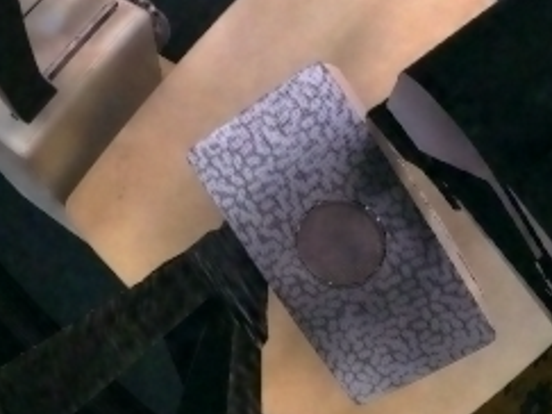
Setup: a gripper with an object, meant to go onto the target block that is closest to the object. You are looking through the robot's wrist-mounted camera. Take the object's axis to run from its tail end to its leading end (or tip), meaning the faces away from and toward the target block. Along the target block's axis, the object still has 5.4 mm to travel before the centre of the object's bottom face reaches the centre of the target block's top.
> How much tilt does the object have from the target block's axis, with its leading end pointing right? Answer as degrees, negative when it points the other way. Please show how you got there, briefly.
Leading end at [353, 223]
20 mm back along its center line: [341, 249]
If it were straight, that would be at [349, 243]
The difference has a component of 8.2 px left
At about 4.86 px/mm, that's 8.2 / 4.86 = 1.7 mm
Its tail end leans asin(1.7 / 20) = 5° that way, so its leading end points right
=> 5
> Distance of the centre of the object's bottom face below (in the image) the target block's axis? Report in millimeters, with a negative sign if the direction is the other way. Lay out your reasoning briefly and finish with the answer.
Leading end at [353, 223], target block at [359, 229]
Gap along the axis ≈ 5.4 mm
Pushed straight on, it lands at [353, 219]
Its miss has a component of 10.1 px toward the top of the picture
Scale that way ≈ 3.83 px/mm
Offset = 10.1 / 3.83 = 2.6 mm
=> -2.6
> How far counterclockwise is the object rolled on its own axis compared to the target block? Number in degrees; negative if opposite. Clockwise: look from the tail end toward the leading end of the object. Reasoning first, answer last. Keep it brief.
Across its leading end, its midline runs from [274, 102] to [424, 334]
Matched to the target block, that would run from [272, 104] to [426, 333]
So it's rolled about 1° clockwise
=> -1
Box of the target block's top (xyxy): [222, 70, 490, 370]
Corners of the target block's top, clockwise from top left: [222, 153], [341, 70], [490, 299], [372, 370]
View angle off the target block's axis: 13°
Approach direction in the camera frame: [0.11, -0.09, 0.99]
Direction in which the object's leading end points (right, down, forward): [0.19, -0.15, 0.97]
